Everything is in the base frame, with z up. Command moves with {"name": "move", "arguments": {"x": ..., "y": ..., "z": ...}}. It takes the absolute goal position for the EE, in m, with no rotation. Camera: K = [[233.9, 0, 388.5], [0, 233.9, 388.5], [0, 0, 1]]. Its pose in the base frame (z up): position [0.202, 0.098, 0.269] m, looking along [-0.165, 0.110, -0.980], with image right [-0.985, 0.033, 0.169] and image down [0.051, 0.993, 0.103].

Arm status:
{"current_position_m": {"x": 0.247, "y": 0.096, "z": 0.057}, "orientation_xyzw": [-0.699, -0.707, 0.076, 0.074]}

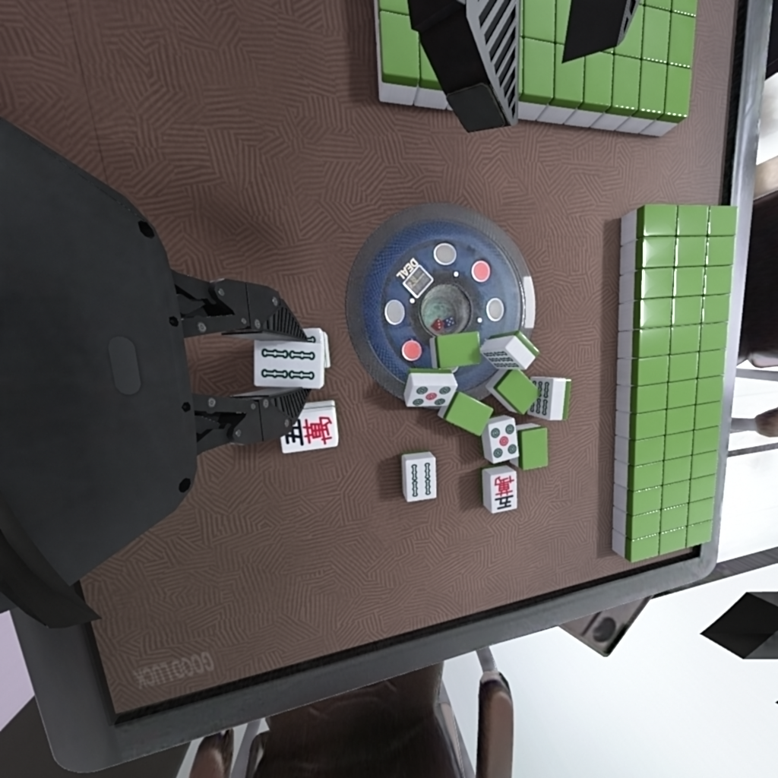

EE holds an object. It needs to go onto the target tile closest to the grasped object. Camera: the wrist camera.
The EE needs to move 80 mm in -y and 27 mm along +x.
{"name": "move", "arguments": {"x": 0.274, "y": 0.016, "z": 0.057}}
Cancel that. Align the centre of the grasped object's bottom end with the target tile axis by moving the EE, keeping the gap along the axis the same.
{"name": "move", "arguments": {"x": 0.248, "y": 0.083, "z": 0.057}}
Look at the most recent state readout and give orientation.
[-0.699, -0.707, 0.076, 0.074]
